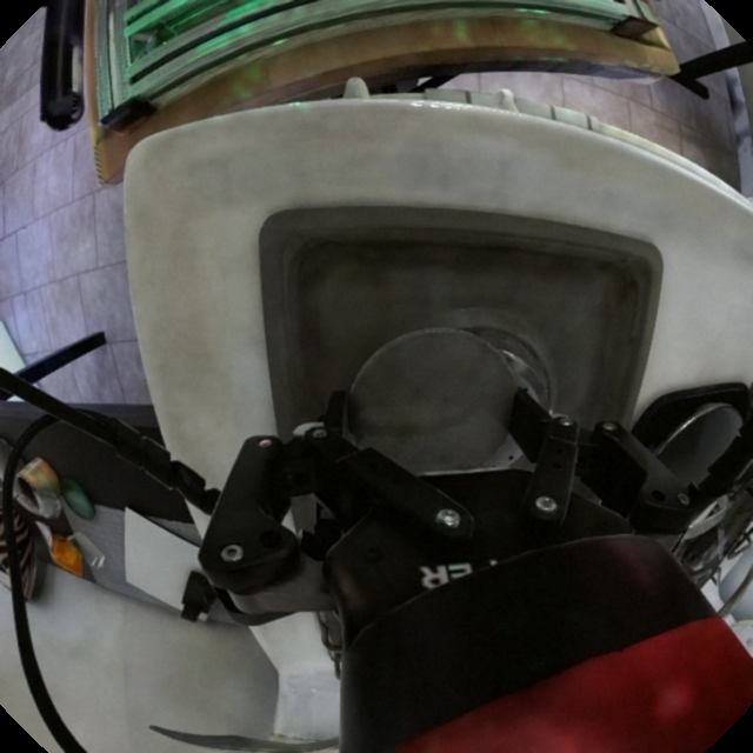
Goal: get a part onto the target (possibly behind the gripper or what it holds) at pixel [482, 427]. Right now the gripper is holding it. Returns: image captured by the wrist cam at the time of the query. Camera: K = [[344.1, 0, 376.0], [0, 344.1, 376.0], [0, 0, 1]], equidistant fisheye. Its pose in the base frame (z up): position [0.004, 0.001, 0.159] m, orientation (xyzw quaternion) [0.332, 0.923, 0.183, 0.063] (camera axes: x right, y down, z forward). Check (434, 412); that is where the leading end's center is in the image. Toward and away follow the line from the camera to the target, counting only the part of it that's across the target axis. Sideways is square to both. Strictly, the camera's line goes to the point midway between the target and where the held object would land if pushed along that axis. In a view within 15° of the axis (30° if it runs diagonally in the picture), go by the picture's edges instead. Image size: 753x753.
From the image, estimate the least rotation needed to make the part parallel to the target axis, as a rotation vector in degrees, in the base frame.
[0, 2, 0]
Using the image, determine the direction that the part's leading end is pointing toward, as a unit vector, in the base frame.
[0.04, 0.00, -1.00]
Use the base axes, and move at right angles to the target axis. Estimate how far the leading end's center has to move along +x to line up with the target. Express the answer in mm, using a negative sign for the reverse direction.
-12.6
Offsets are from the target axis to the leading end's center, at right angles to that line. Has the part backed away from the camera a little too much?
No
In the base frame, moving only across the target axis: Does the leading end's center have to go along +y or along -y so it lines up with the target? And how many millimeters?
+y, 29.2 mm
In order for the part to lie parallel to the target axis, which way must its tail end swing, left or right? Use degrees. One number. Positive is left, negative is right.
2
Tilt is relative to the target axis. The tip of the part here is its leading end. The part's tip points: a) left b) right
a
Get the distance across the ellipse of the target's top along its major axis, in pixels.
126 px
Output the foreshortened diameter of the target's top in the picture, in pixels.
102 px
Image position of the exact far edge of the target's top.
(499, 471)
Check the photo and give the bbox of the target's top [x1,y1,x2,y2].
[418, 367, 539, 477]
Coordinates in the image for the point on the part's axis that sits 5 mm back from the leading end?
(436, 417)
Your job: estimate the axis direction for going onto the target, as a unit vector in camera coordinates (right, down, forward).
[0.00, -0.38, 0.93]
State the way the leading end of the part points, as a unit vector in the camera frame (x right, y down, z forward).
[-0.04, -0.36, 0.93]
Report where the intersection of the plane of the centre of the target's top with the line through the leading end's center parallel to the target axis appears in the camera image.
(432, 403)
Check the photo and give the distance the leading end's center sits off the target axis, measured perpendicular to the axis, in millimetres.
31.8 mm
